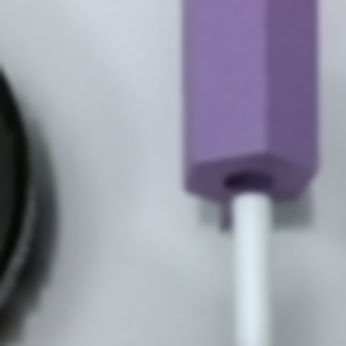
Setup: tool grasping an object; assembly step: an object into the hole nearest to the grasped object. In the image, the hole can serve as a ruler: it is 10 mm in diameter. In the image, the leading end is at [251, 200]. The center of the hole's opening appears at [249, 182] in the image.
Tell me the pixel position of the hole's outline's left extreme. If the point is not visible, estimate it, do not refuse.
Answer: [223, 182]

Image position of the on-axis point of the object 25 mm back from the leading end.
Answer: [252, 329]

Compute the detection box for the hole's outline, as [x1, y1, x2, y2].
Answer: [223, 171, 274, 192]

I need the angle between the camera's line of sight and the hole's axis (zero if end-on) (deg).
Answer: 67°

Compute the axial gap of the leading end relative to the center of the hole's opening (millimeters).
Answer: 3.0 mm

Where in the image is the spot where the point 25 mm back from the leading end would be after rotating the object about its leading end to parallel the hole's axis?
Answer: [252, 328]

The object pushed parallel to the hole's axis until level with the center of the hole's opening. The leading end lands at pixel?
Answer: [251, 185]
